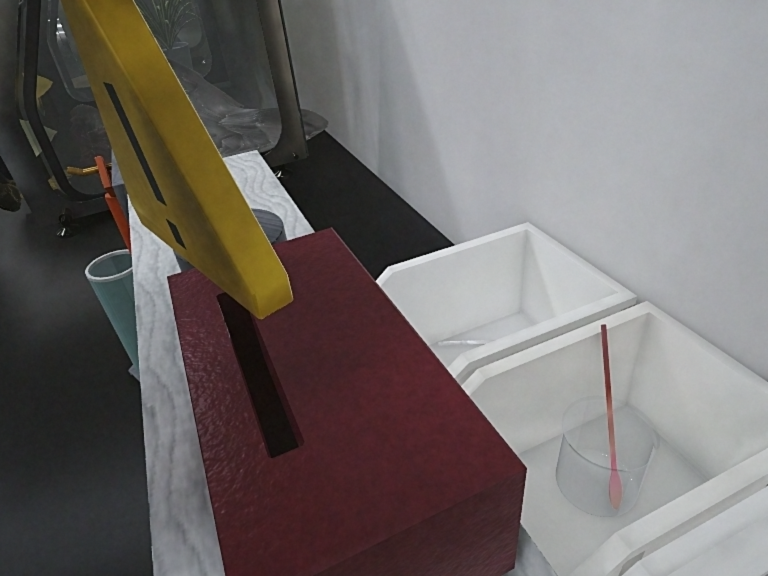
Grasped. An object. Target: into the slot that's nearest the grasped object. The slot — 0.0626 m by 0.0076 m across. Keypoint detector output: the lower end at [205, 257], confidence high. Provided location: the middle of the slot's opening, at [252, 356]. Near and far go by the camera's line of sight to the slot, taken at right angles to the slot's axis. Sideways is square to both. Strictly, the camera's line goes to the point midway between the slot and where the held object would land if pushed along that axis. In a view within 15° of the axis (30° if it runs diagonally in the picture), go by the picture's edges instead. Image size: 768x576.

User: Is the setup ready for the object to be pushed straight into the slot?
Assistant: Not yet. Swing the object's upper end 3° right and 3° towards the camera, pivoting on its lower end. Turn it 16° clockwise, as seen from its upper end. Move the object 2.7 mm right and 0.7 mm away from the camera. Then slide it straight in.
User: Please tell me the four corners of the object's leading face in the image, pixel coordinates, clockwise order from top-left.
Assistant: [142, 225], [168, 213], [296, 302], [261, 323]
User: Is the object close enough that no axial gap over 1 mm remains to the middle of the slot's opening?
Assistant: no
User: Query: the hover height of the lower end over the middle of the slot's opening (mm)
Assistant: 30.4
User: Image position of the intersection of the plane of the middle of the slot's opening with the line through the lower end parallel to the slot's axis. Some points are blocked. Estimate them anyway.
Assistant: [242, 362]
